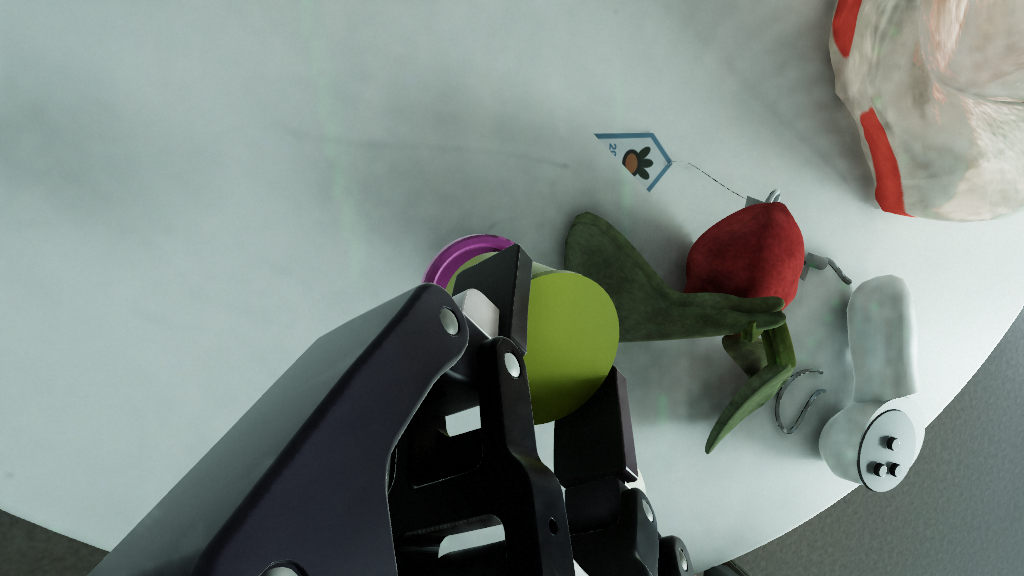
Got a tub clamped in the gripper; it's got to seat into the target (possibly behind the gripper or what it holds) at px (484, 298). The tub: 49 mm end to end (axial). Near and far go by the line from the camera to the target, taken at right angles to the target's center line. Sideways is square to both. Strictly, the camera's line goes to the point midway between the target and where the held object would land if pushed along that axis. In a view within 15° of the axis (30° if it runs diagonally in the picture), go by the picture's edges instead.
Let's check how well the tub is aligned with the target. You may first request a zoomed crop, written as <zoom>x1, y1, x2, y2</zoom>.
<zoom>390, 180, 620, 410</zoom>
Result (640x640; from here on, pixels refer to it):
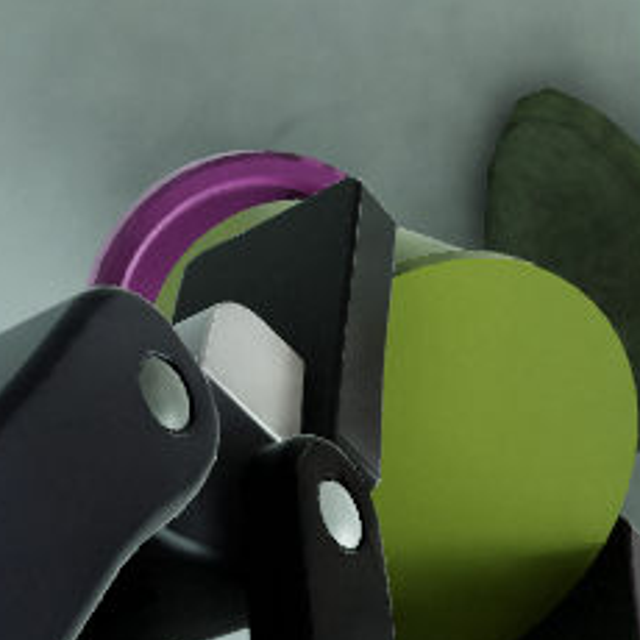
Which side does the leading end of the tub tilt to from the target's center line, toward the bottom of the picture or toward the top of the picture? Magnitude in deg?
6° up
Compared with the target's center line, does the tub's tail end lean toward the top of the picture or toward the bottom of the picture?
Down
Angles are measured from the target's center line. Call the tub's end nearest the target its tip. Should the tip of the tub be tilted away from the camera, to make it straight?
Yes
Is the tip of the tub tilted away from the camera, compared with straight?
No
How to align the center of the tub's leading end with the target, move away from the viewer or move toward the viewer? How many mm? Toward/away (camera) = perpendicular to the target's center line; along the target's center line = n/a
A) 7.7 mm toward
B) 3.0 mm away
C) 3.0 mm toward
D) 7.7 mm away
B
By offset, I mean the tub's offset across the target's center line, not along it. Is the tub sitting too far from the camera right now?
No
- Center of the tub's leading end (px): (277, 334)
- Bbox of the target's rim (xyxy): [115, 179, 400, 476]
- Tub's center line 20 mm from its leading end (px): (339, 387)
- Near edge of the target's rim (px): (132, 262)
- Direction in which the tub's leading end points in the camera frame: [-0.41, -0.30, 0.86]
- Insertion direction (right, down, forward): [-0.38, -0.16, 0.91]
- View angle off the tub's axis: 30°
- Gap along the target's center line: 12.3 mm
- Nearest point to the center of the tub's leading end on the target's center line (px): (294, 346)
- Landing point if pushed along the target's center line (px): (247, 318)
